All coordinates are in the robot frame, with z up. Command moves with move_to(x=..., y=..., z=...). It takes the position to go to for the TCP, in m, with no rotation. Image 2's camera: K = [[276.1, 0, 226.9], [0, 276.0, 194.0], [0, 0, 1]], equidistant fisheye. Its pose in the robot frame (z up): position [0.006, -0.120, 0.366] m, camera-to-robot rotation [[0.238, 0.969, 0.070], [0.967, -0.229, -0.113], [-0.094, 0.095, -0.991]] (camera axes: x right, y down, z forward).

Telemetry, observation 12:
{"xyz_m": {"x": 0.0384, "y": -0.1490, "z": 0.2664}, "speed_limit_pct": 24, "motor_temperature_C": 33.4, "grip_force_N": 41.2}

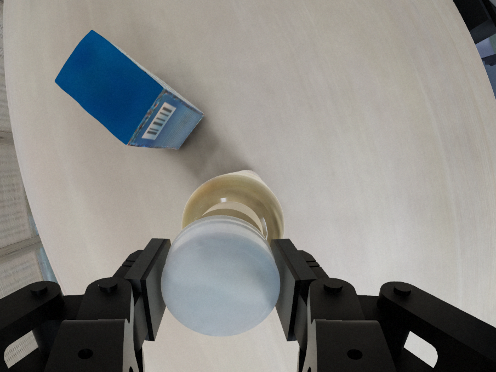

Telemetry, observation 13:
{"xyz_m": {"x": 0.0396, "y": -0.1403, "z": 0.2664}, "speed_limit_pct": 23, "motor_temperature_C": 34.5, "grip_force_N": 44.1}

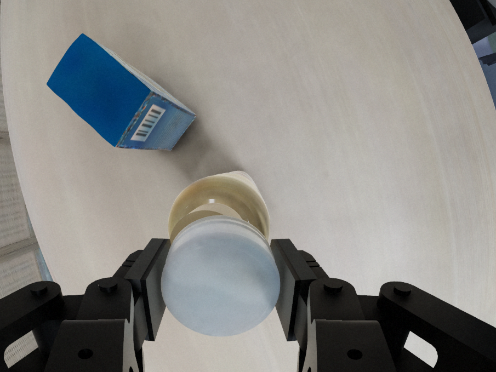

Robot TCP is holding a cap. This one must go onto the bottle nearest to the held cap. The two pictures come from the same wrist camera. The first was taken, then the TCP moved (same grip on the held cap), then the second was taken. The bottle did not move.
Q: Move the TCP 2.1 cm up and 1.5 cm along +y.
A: move_to(x=0.0396, y=-0.1253, z=0.2874)

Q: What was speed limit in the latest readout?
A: 23%

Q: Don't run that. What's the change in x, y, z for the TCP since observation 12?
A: {"x": 0.0012, "y": 0.0087, "z": 0.0000}
